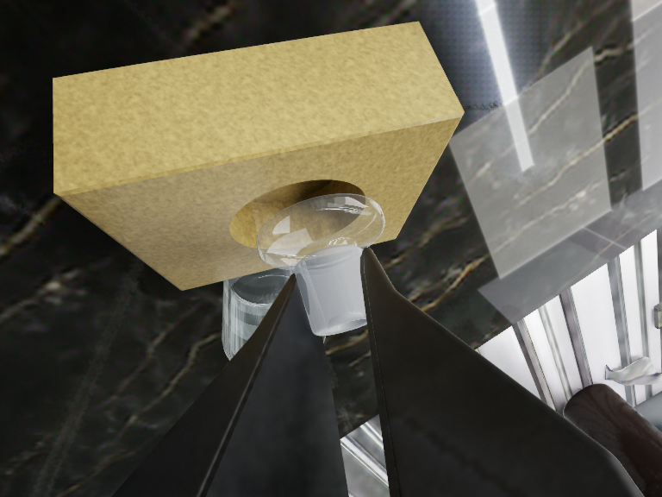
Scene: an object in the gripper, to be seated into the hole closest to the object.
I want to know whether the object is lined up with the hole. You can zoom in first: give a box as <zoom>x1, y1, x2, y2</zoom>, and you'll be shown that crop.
<zoom>160, 20, 480, 340</zoom>
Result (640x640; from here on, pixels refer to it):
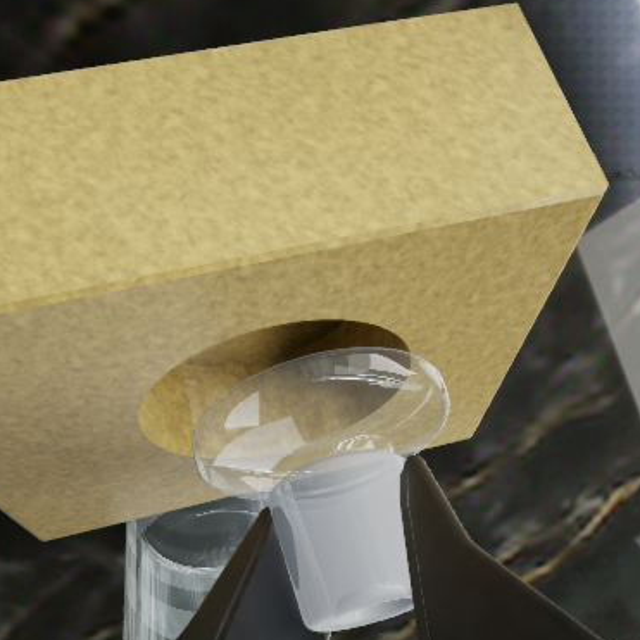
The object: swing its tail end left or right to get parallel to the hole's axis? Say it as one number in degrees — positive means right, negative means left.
0
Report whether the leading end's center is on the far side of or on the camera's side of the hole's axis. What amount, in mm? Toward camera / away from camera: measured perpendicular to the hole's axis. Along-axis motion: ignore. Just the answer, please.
3.8 mm to the far side
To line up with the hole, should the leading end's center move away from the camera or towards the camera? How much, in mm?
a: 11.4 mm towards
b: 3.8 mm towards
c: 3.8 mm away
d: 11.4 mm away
b
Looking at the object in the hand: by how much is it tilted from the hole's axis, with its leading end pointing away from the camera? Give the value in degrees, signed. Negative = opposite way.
1
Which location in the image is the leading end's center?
(317, 413)
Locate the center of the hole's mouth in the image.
(279, 399)
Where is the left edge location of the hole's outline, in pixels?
(145, 436)
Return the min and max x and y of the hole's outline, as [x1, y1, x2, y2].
[138, 320, 411, 458]
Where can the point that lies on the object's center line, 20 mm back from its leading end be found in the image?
(353, 539)
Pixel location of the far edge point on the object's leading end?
(328, 459)
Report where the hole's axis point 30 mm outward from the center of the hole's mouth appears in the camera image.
(333, 599)
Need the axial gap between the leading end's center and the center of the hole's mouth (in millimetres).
2.1
